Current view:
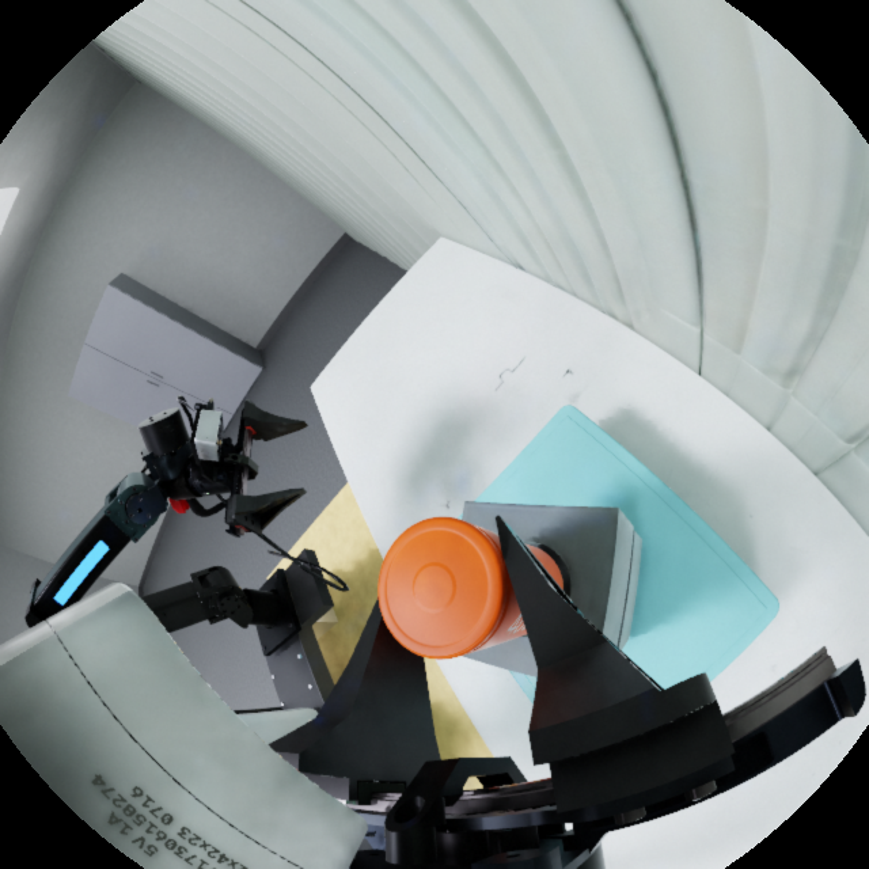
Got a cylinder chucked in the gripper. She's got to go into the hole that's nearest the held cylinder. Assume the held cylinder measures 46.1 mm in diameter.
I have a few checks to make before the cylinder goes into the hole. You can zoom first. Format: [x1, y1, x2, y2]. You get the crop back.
[330, 450, 620, 740]
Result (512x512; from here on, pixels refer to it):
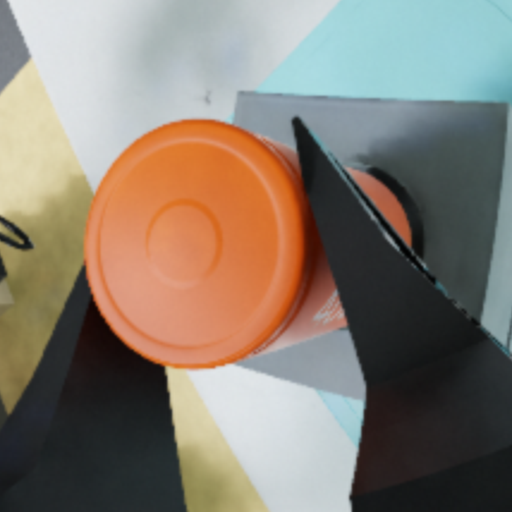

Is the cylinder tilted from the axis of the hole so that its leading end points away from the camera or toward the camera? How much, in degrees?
away, 4°

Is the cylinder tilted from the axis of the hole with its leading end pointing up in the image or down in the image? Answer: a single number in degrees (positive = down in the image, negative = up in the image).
1
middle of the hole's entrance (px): [340, 246]
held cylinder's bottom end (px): [332, 247]
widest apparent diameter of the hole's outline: 168 px
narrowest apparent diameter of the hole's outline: 158 px
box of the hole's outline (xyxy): [264, 162, 424, 330]
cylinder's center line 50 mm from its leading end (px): [256, 246]
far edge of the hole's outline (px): [264, 250]
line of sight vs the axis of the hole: 22°
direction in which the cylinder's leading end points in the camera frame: [0.53, 0.38, 0.76]
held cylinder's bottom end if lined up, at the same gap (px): [331, 247]
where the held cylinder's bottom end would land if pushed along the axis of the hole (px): [341, 246]
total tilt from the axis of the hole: 4°
